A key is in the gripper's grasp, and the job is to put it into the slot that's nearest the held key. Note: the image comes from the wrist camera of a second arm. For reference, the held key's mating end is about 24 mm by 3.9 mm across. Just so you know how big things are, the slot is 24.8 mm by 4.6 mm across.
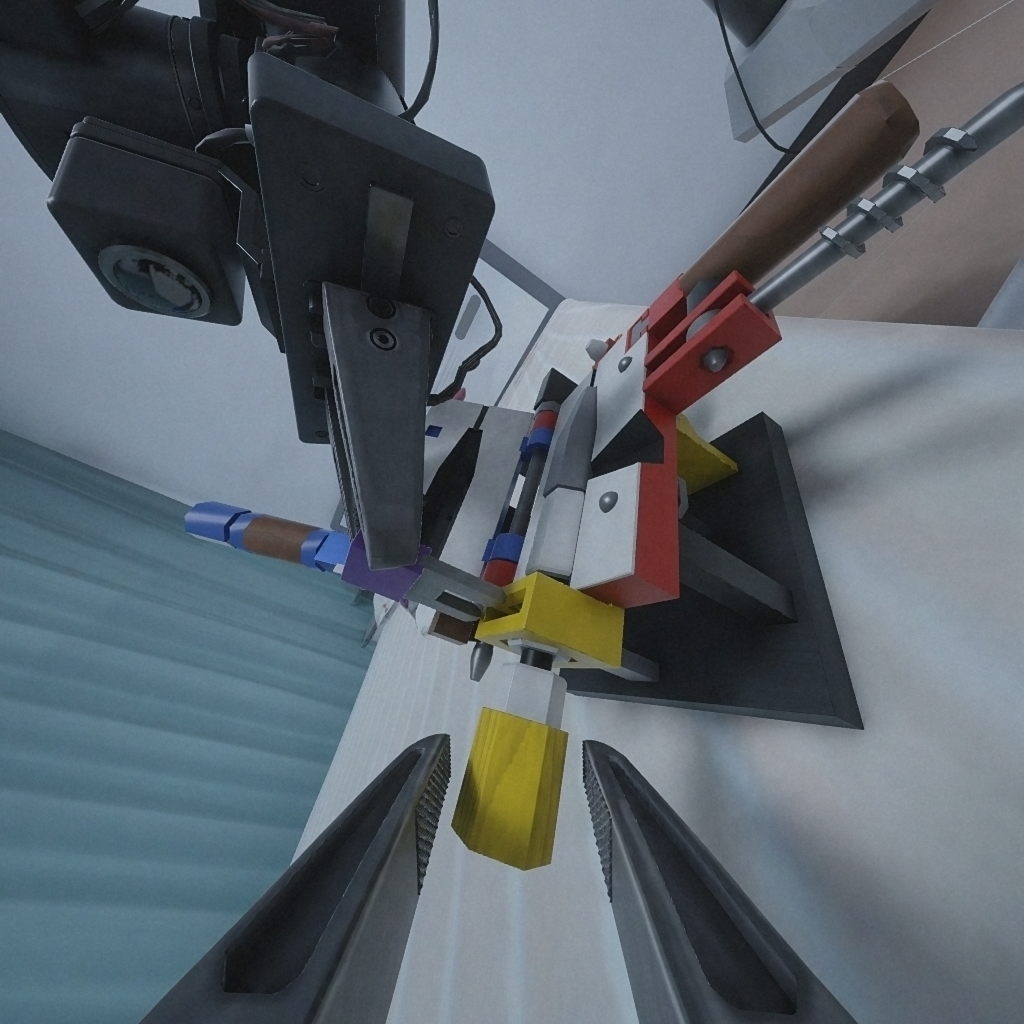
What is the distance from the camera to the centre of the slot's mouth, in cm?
9.7 cm
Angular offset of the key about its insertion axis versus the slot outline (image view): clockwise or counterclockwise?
counterclockwise
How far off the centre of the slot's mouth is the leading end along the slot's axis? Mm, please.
0.8 mm
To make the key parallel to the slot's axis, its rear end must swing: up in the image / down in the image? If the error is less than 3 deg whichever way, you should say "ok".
ok
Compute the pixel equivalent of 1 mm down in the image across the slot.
3.6
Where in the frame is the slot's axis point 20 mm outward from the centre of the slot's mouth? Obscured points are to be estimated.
(438, 579)
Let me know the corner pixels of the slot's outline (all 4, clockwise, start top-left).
(488, 602), (526, 588), (520, 611), (482, 622)
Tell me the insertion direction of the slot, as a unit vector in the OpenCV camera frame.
[0.85, 0.44, 0.27]
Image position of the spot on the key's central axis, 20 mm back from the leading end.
(429, 583)
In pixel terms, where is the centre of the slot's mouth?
(502, 606)
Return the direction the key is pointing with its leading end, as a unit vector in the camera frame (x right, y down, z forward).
[0.85, 0.45, 0.27]
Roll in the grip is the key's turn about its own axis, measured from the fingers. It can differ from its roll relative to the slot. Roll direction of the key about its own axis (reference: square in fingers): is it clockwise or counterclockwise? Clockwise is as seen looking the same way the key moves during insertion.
Counterclockwise
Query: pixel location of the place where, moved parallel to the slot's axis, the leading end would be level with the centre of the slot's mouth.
(492, 610)
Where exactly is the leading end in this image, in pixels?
(490, 609)
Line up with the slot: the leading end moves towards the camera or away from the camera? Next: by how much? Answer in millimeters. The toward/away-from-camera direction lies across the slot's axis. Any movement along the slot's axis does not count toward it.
6.6 mm towards
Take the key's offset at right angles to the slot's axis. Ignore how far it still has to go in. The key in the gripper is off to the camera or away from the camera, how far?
Away from the camera, 6.6 mm.
